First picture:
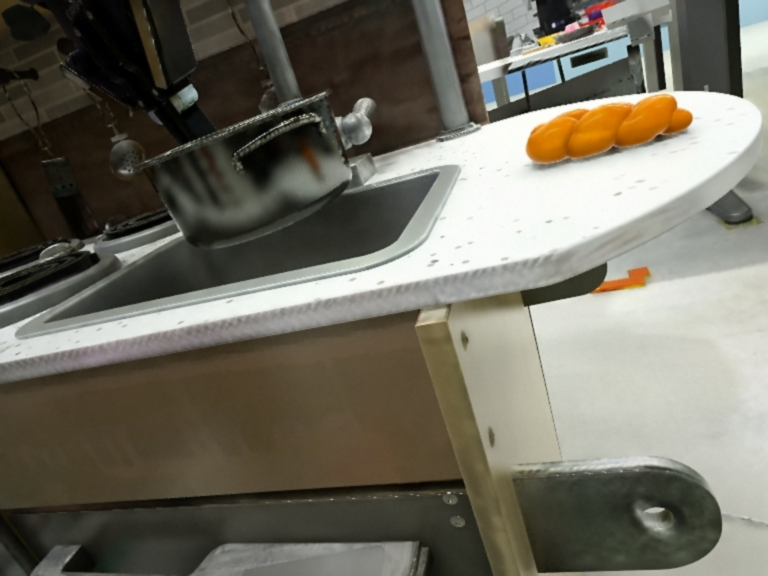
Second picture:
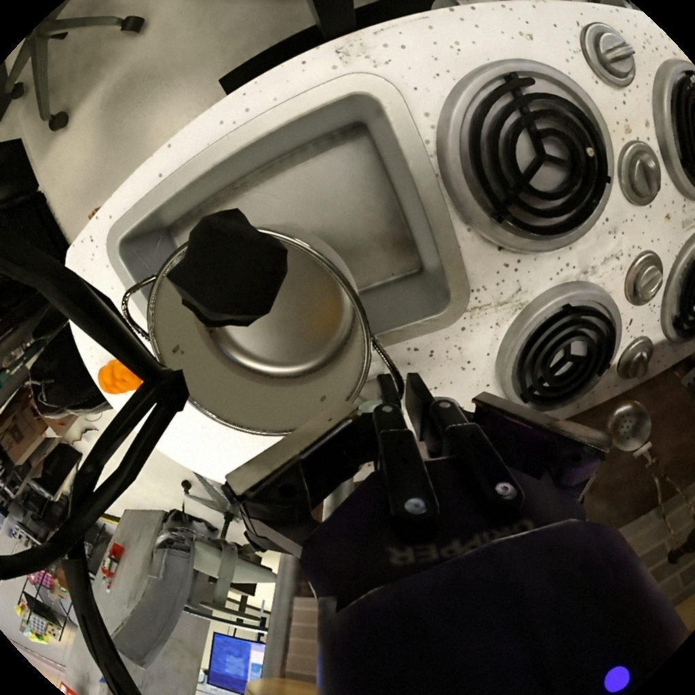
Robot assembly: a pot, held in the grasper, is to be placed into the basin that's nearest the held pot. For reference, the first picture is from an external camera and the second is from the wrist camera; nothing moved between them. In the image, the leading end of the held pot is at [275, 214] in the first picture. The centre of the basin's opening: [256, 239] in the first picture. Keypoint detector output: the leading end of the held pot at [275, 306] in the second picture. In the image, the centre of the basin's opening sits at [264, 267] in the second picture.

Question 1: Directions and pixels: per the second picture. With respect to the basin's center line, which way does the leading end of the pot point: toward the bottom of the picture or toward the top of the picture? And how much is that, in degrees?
4° down
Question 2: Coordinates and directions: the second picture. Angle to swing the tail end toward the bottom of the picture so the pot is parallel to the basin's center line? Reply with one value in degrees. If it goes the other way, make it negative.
4
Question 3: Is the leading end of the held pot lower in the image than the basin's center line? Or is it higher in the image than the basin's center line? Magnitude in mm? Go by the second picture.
26.7 mm lower
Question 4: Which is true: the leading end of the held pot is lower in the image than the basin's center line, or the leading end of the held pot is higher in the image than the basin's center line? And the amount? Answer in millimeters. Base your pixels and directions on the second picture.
26.7 mm lower
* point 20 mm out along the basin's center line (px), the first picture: [244, 209]
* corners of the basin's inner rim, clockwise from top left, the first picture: [29, 326], [188, 234], [444, 167], [391, 249]
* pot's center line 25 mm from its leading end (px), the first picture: [259, 180]
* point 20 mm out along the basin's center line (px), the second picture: [255, 277]
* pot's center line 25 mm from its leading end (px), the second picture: [266, 321]
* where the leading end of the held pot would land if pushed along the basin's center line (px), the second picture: [278, 301]
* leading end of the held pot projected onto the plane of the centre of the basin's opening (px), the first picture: [279, 224]
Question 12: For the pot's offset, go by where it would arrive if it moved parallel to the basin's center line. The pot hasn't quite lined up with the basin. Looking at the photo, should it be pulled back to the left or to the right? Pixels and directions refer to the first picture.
It should be pulled back to the left.
